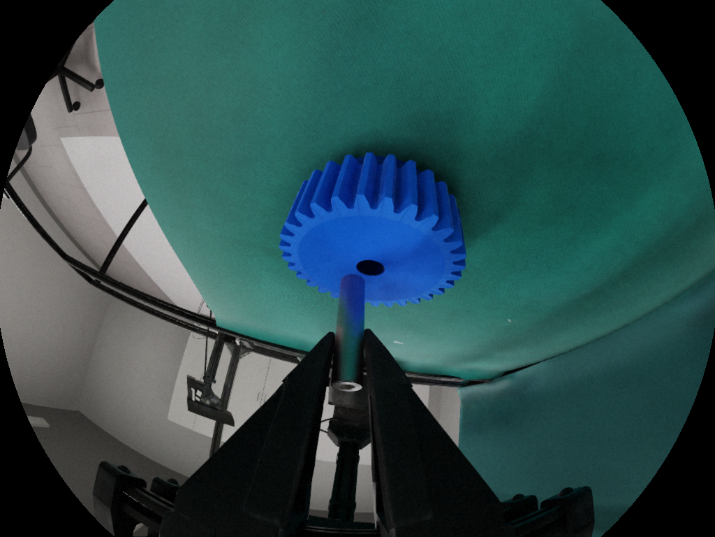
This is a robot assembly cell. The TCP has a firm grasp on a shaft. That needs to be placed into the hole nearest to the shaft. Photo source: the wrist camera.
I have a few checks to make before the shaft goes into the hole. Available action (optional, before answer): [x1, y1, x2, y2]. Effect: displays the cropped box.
[290, 240, 430, 380]
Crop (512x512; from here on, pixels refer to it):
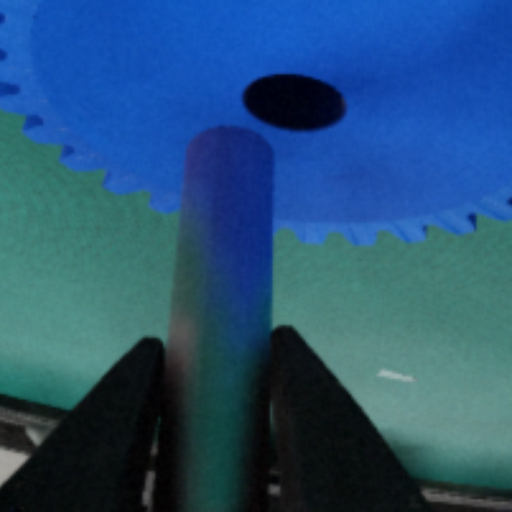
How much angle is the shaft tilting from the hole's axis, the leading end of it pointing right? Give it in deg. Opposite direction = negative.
-5
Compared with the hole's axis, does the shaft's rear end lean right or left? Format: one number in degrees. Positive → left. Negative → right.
-5
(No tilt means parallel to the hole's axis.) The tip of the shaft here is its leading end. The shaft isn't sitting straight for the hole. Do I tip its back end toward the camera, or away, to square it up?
Away
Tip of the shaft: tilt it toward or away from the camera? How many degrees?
Toward, 14°
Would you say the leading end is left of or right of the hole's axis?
Left
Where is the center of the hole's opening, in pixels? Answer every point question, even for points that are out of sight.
x=294, y=104
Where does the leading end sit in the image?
x=229, y=155
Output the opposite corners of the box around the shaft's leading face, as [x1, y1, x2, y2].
[185, 124, 273, 184]
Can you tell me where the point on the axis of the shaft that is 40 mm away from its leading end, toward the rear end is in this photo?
x=214, y=424
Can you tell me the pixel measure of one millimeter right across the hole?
7.1
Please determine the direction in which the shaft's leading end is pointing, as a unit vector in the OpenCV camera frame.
[0.03, -0.70, 0.72]
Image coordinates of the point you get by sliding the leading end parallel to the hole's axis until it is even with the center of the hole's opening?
x=240, y=95
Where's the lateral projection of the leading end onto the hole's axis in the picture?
x=286, y=164
